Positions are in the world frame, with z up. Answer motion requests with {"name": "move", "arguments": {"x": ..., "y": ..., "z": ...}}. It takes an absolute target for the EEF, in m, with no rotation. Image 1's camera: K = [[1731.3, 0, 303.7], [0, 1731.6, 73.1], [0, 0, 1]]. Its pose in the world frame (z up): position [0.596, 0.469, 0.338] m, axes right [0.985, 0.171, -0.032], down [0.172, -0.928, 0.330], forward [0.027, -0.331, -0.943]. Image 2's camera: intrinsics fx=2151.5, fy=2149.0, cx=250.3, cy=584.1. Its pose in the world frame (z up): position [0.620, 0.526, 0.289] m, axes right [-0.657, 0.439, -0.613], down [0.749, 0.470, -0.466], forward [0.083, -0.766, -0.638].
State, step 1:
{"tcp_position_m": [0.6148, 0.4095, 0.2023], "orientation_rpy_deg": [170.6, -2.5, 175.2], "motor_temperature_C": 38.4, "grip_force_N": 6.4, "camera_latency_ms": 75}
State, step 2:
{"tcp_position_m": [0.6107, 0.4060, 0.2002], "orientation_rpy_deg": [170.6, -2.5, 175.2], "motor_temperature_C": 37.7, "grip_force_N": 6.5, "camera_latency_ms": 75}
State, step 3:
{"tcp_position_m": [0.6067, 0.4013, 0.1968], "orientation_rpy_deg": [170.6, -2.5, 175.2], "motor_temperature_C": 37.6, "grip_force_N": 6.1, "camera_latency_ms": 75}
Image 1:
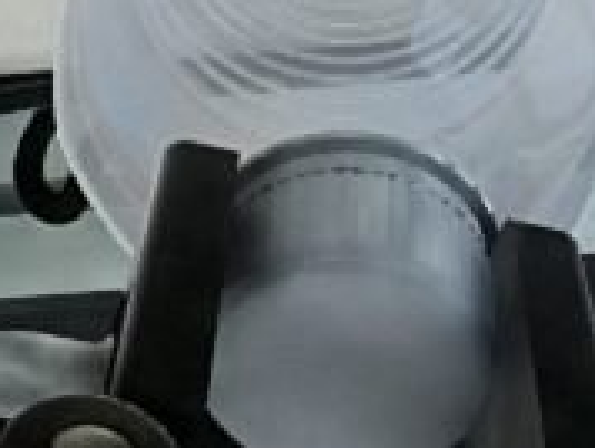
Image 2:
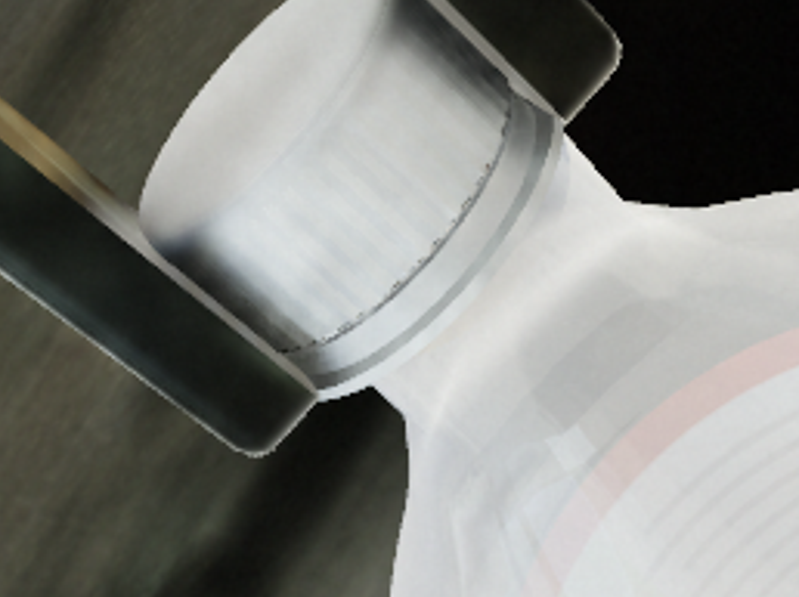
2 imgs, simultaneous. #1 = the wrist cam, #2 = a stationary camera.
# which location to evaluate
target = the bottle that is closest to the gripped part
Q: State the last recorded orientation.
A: [170.6, -2.5, 175.2]
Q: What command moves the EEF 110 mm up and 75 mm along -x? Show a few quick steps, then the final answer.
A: Now at [0.6067, 0.4013, 0.1968]
Move by [-0.0750, 0.0000, 0.1100]
x: 0.6067 - 0.0750 = 0.5317
y: 0.4013 + 0.0000 = 0.4013
z: 0.1968 + 0.1100 = 0.3068
Final answer: {"name": "move", "arguments": {"x": 0.5317, "y": 0.4013, "z": 0.3068}}
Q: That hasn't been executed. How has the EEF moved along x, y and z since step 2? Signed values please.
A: [-0.0040, -0.0047, -0.0034]
